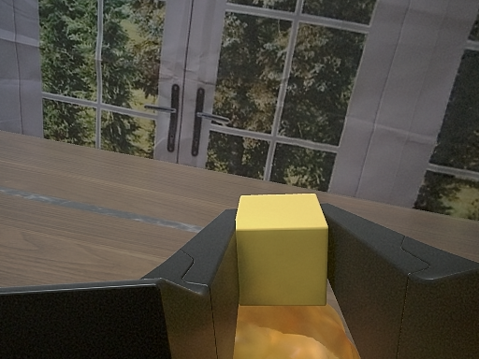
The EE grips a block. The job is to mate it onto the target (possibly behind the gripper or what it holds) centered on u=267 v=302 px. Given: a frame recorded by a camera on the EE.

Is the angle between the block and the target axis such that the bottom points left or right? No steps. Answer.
Right
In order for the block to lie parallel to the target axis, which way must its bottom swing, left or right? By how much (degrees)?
Left, 12 degrees
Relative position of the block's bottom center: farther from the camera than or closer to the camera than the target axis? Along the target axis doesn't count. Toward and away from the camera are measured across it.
Farther
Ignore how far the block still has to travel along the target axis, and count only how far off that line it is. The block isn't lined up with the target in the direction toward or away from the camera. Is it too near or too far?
Too far
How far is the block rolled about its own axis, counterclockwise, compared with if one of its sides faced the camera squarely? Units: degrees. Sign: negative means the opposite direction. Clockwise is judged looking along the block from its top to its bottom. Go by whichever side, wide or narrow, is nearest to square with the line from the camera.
1
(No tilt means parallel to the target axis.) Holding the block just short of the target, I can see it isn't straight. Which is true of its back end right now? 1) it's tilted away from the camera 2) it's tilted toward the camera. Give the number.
2
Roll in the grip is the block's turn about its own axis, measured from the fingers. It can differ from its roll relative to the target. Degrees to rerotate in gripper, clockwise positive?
-5°
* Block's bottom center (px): (280, 280)
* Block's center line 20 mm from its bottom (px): (279, 223)
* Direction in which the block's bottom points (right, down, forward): [0.06, 0.95, 0.31]
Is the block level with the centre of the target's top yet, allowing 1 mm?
No
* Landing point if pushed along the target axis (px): (276, 299)
